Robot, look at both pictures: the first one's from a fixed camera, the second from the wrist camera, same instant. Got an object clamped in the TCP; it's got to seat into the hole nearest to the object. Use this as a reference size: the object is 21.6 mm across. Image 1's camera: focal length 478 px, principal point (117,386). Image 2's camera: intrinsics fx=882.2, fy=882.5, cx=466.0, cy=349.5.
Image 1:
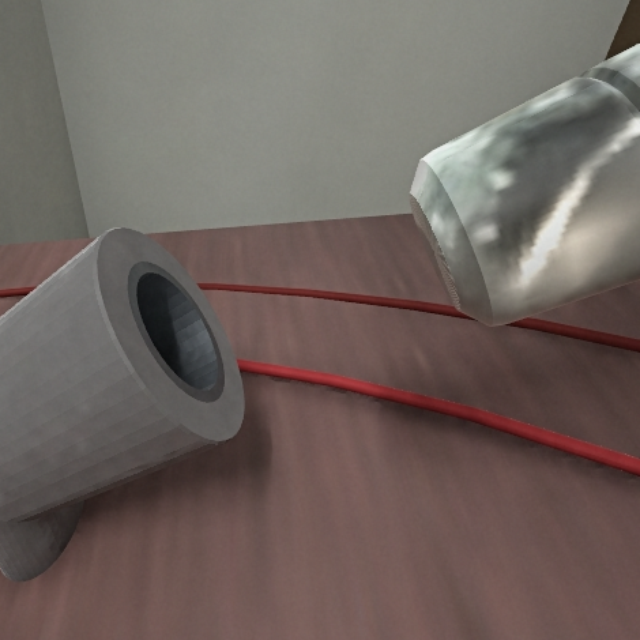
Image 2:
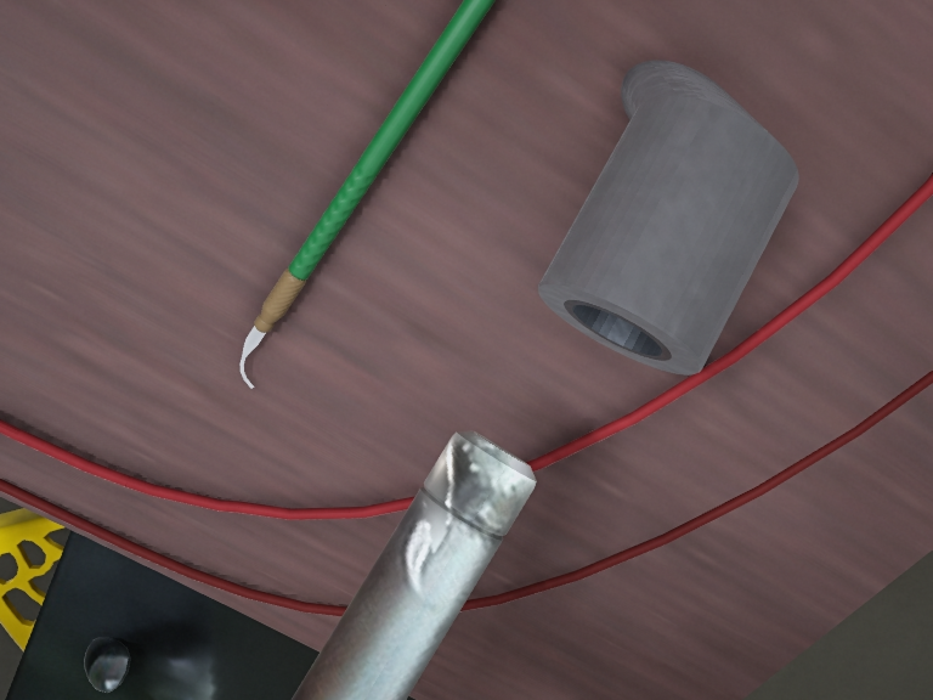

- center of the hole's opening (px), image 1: (180,330)
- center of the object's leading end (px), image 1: (433,252)
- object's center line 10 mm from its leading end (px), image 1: (537,208)
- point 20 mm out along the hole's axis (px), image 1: (286,267)
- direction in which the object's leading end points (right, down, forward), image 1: [-0.79, 0.33, 0.51]
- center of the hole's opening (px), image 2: (616,330)
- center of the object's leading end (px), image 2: (501,448)
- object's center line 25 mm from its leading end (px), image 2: (443,544)
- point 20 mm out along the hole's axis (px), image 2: (575,407)
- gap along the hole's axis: 36.3 mm
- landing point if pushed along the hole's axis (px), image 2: (577,309)
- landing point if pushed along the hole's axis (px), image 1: (187,378)

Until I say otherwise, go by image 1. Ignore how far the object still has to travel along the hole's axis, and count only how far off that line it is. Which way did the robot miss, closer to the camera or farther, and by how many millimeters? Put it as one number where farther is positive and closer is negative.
-6.7 mm

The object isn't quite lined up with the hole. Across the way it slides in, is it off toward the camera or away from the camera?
toward

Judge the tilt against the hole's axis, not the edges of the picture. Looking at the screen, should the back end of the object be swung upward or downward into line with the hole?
upward

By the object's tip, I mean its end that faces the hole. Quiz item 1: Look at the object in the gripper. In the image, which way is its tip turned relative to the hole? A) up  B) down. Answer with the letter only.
A

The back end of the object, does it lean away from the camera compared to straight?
Yes
